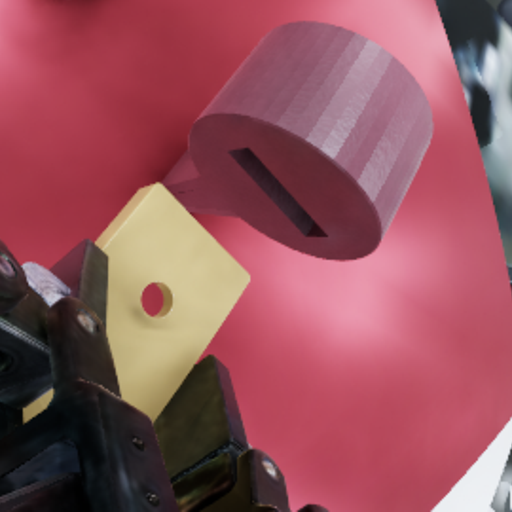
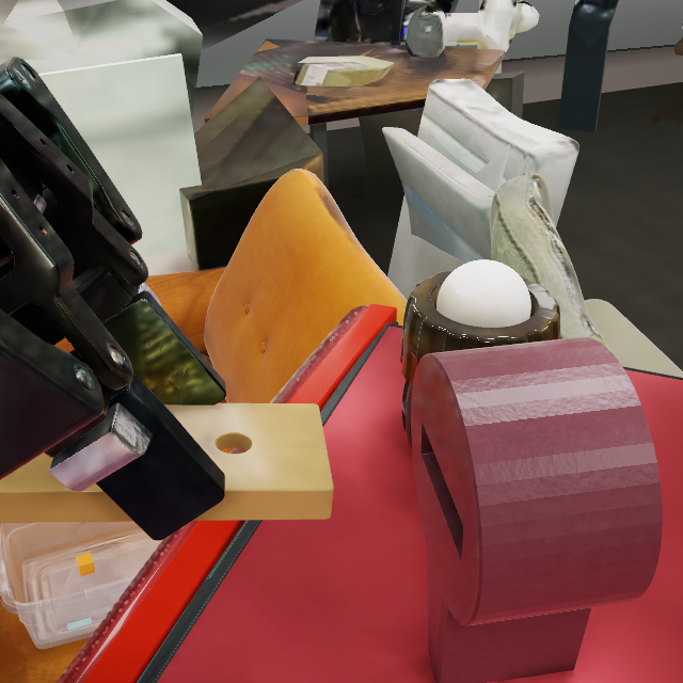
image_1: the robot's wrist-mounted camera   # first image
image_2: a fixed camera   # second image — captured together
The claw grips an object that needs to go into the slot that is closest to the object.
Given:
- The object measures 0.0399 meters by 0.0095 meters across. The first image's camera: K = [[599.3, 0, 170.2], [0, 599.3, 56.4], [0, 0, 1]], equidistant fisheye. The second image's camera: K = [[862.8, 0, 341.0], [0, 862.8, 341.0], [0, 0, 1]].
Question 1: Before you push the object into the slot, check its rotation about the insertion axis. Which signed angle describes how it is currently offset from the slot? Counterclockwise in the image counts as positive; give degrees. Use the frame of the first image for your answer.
+2.9°
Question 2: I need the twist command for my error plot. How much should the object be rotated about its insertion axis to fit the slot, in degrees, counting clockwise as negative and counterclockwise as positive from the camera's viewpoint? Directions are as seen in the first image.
-2.9°
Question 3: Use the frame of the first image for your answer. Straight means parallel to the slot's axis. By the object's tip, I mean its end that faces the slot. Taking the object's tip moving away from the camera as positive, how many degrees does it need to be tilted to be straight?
-7.2°
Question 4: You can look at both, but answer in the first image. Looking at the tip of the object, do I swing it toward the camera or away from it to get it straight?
Toward
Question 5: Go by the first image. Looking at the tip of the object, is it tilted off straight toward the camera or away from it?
Away
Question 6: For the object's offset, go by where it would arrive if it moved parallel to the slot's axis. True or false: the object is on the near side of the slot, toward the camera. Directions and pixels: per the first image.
True
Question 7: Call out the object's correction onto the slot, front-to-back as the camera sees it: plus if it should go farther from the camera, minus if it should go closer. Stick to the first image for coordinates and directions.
+8.5 mm
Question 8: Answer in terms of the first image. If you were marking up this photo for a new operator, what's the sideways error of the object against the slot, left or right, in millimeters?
Left, 13.1 mm
